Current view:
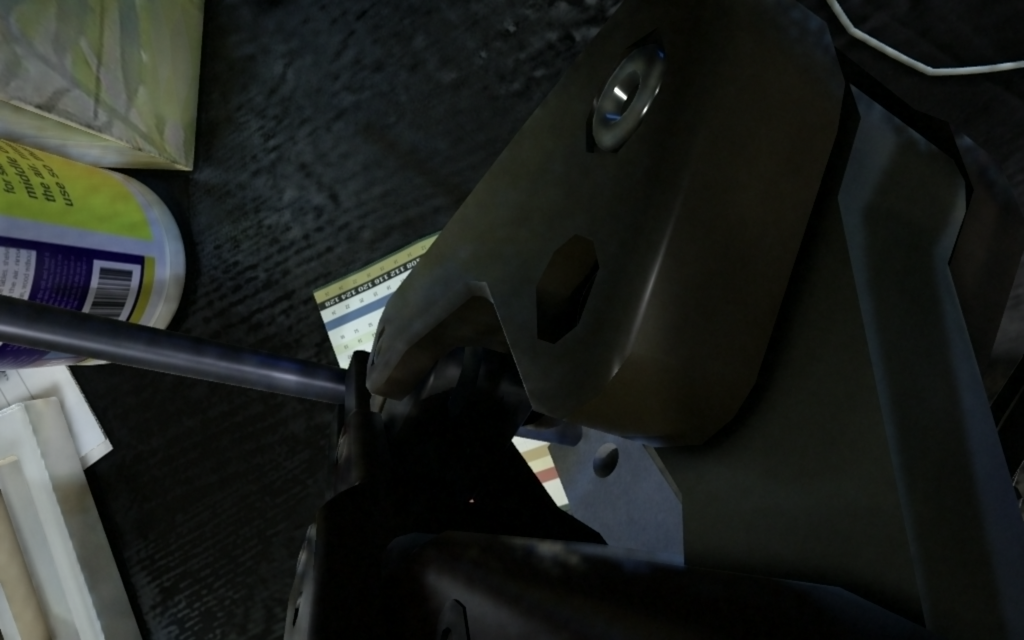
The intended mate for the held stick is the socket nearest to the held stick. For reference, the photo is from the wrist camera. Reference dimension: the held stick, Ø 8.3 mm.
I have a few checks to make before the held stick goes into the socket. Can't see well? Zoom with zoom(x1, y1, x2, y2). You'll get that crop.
zoom(530, 380, 670, 520)
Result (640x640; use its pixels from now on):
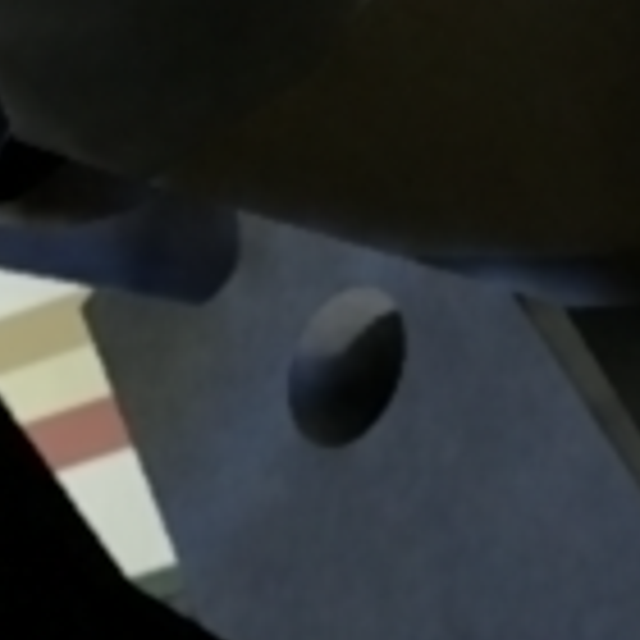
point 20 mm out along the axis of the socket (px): [114, 253]
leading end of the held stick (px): [209, 241]
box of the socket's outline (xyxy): [287, 287, 405, 448]

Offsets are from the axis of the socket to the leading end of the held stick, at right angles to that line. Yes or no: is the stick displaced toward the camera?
Yes

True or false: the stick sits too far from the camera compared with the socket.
False
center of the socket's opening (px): [345, 366]
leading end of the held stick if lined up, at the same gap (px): [177, 284]
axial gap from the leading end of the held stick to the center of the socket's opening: 15 mm
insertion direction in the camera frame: [0.80, 0.46, 0.39]
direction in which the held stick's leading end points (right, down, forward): [0.87, 0.26, 0.42]
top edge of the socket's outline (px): [379, 290]
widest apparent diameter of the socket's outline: 167 px
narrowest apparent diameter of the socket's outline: 108 px
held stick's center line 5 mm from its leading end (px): [144, 228]
